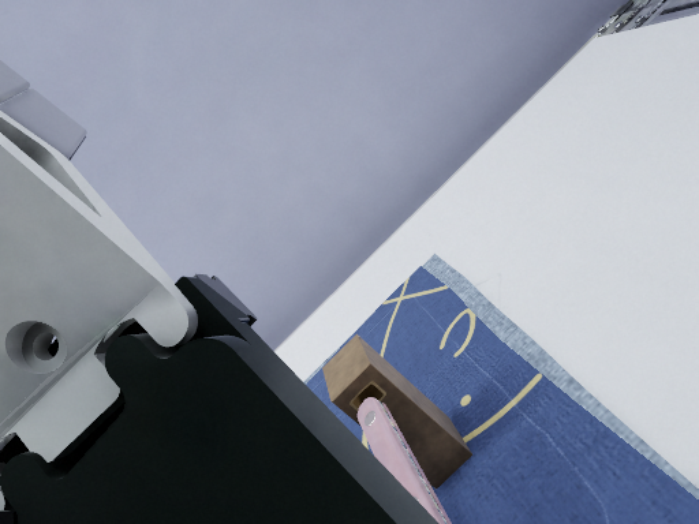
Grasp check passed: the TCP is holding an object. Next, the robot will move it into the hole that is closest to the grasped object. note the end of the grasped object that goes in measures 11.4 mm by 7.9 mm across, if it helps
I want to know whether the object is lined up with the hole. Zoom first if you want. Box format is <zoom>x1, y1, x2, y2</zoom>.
<zoom>300, 320, 440, 460</zoom>
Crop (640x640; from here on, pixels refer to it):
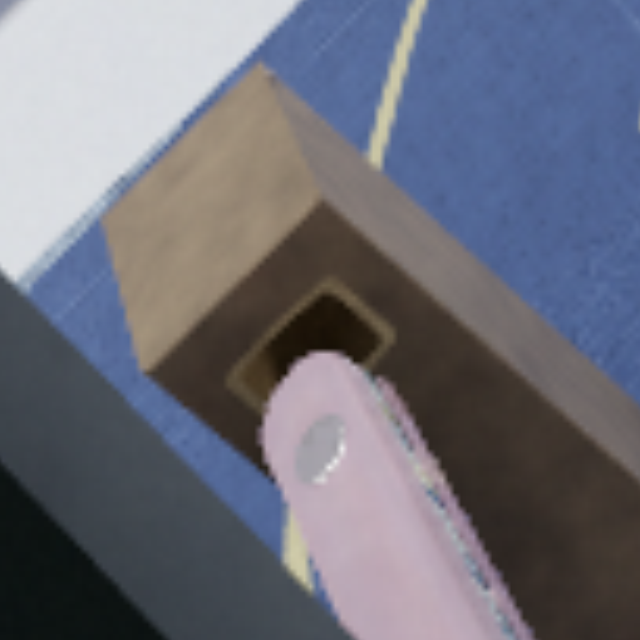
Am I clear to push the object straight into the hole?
Not yet. Swing the object's rear end 4 degrees to the left and 7 degrees nearer to the camera, pivoting on its leading end. Twist it 8 degrees clockwise, as seen from its rear end. Shift the object 1 mm to the right and 1 mm further from the camera. Then push it straight in.
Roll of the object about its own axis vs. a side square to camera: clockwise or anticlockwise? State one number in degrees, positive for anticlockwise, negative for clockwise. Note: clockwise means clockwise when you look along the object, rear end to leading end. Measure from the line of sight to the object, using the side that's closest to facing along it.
+28
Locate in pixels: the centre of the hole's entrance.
(311, 358)
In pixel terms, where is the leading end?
(314, 390)
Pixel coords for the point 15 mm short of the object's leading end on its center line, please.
(364, 490)
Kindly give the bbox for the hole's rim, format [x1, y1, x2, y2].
[233, 286, 387, 429]
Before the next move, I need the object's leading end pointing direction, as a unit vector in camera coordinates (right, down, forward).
[-0.26, -0.34, 0.90]
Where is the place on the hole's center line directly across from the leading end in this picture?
(327, 400)
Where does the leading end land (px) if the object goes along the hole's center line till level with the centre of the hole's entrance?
(297, 348)
